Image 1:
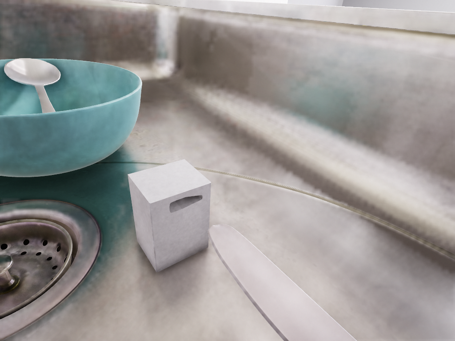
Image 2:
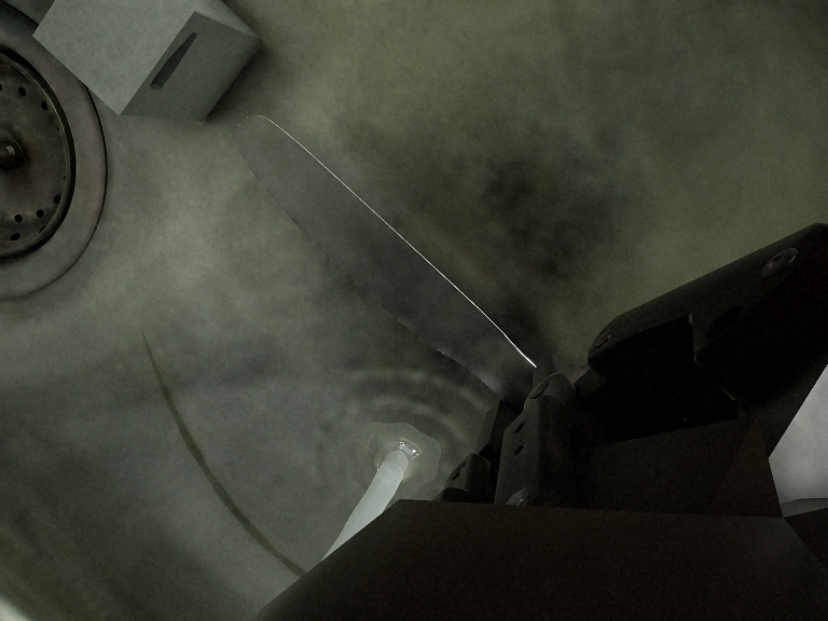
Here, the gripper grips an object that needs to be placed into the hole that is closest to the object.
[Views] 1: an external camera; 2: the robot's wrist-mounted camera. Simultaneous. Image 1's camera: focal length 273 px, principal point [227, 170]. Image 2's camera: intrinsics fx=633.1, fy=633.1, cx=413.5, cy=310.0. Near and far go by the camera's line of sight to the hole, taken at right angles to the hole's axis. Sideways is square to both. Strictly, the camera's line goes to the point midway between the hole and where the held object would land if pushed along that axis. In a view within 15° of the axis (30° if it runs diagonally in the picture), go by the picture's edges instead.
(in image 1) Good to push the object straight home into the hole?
Yes. It's lined up and straight, so guide it straight in.
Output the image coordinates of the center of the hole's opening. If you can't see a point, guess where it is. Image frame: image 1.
[186, 202]
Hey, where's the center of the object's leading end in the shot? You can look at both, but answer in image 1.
[213, 225]
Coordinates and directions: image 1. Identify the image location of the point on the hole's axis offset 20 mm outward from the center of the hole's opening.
[207, 223]
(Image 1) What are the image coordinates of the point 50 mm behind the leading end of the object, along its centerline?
[295, 307]
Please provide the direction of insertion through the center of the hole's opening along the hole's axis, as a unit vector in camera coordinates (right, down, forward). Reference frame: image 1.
[-0.59, -0.45, 0.67]
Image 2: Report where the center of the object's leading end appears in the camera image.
[237, 123]
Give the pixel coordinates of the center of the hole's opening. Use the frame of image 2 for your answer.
[173, 61]
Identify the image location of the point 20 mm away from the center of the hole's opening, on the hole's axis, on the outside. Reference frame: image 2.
[228, 113]
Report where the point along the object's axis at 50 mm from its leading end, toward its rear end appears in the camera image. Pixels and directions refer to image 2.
[372, 247]
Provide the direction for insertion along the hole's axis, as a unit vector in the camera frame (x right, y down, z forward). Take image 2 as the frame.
[-0.73, -0.68, -0.08]
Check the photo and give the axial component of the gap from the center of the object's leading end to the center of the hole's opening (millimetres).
24.4 mm
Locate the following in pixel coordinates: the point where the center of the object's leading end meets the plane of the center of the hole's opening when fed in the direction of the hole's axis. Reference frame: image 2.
[170, 59]
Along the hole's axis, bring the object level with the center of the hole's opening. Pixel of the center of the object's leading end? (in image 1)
[187, 198]
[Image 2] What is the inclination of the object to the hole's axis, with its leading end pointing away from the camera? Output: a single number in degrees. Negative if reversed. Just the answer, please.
1
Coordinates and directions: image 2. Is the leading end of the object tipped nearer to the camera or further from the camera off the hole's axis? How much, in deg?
further, 1°
